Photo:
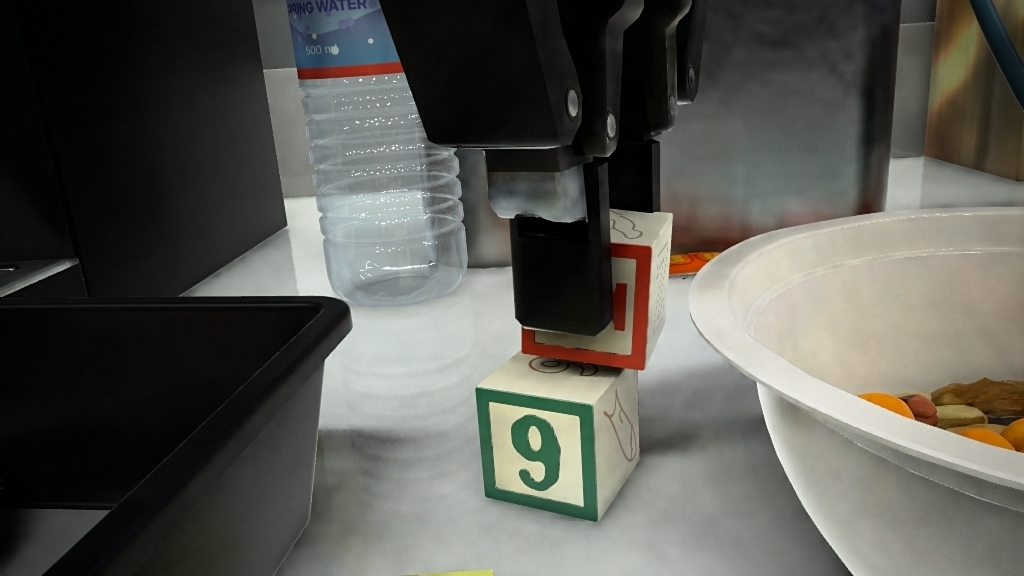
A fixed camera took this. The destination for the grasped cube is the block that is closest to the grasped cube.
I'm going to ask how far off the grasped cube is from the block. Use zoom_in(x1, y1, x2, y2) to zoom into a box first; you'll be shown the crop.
zoom_in(400, 210, 750, 560)
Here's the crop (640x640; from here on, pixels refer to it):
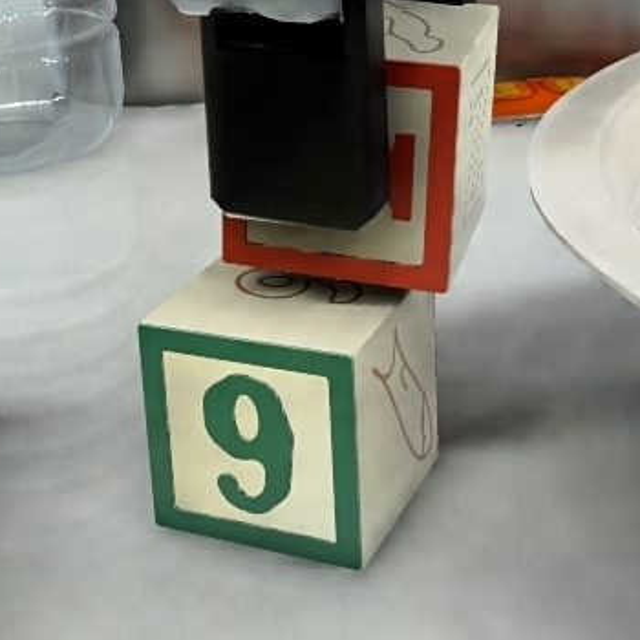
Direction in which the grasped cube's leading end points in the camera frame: [0.00, 0.94, 0.34]

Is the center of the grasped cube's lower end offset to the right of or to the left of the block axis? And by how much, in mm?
Right, 9.6 mm

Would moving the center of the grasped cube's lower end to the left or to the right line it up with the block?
Left

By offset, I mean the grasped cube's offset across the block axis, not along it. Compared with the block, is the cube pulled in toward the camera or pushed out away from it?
Pushed out
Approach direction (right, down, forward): [0.07, 0.95, 0.29]

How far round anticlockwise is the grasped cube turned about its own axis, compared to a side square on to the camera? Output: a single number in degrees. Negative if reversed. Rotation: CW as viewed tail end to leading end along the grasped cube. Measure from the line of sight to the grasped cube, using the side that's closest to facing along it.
-12
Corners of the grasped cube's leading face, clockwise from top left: (285, 182), (485, 207), (448, 296), (220, 263)

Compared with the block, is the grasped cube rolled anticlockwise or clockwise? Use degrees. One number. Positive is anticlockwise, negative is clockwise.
8

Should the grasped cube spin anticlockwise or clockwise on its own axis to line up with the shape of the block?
Clockwise
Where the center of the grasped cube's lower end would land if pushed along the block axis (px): (360, 263)
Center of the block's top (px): (290, 291)

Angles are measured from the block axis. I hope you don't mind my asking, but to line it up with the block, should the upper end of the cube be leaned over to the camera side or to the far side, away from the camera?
Far side

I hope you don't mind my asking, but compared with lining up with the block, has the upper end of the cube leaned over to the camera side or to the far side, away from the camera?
Camera side
